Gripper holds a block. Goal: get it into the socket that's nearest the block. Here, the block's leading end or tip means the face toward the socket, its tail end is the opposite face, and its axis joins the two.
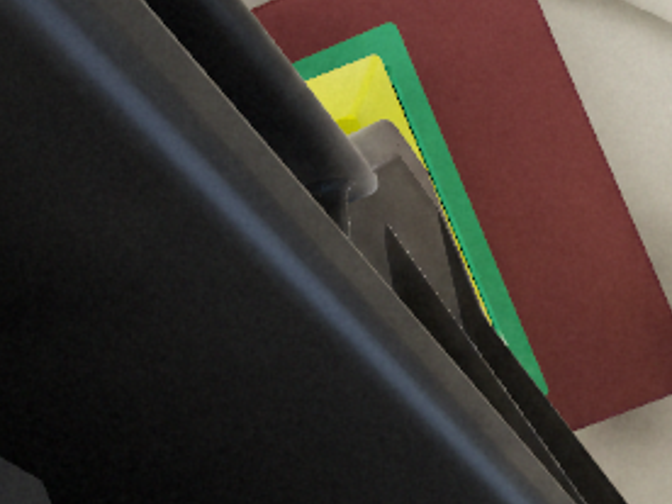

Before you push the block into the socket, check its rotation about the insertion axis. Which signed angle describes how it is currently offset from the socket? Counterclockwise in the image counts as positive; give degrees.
-2°
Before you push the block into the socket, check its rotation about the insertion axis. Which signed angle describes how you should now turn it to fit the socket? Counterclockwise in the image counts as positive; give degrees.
+2°
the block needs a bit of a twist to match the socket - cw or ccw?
ccw
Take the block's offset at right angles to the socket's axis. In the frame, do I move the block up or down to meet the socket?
up
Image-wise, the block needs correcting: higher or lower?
Higher
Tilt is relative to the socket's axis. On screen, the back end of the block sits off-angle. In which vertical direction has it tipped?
Down
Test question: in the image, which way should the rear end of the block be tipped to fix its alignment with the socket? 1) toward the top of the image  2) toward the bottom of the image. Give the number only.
1
